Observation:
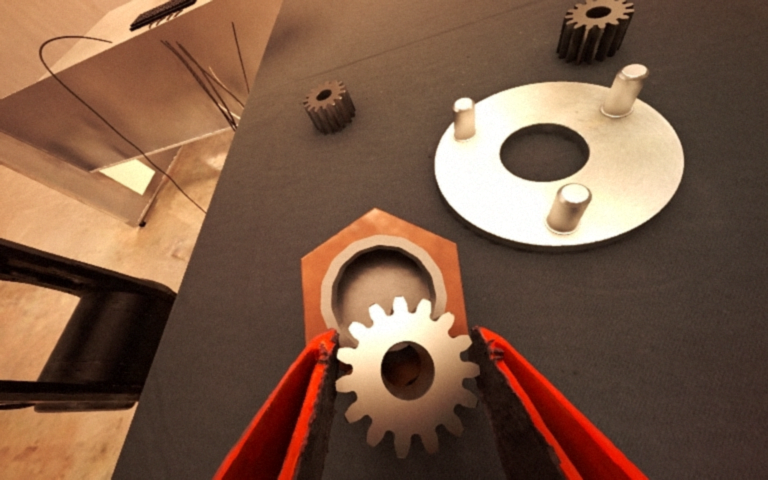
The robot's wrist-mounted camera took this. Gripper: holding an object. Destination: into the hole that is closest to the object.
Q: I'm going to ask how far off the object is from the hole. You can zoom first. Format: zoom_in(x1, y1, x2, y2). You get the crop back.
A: zoom_in(170, 50, 600, 480)
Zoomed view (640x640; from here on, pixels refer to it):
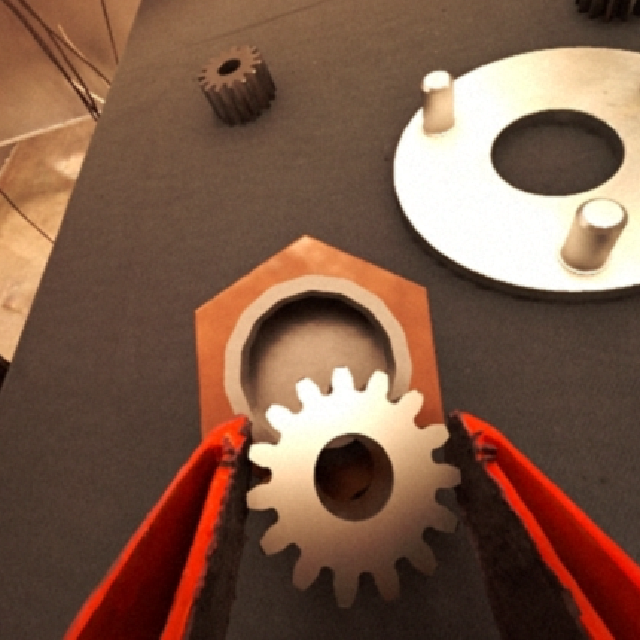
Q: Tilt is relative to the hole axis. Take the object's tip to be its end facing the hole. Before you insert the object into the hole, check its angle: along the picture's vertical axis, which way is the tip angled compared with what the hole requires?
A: Down
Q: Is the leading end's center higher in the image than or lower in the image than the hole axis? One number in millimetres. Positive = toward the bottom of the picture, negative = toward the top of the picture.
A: 24.1
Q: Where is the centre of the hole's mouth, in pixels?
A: (317, 367)
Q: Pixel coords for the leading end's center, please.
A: (343, 467)
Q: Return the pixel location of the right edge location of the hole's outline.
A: (396, 367)
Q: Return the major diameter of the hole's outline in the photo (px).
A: 159 px
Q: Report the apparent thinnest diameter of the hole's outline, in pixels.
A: 155 px
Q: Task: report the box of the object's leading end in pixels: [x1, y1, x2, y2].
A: [260, 381, 428, 566]
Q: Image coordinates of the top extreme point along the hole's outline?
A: (317, 289)
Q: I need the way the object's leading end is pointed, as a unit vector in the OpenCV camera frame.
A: [-0.02, 0.35, 0.94]
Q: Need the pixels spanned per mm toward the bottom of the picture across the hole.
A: 3.7
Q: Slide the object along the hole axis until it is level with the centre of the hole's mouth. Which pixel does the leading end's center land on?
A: (342, 459)
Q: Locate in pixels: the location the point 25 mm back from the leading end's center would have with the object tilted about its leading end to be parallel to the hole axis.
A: (353, 507)
